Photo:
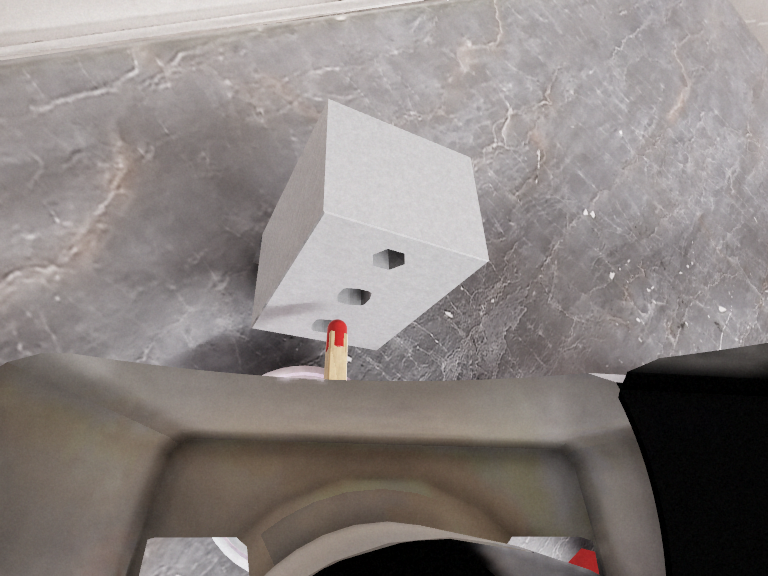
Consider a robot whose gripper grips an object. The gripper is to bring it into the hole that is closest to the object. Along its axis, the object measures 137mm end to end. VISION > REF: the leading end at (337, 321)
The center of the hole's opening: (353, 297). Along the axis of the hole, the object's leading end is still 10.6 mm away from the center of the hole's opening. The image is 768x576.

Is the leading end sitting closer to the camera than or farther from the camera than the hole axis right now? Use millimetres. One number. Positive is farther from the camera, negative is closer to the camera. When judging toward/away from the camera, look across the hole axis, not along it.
0
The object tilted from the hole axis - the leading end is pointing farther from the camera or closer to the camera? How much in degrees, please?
14° farther
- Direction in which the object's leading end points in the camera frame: [-0.04, -0.71, 0.71]
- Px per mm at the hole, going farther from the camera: 1.3
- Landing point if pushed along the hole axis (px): (338, 296)
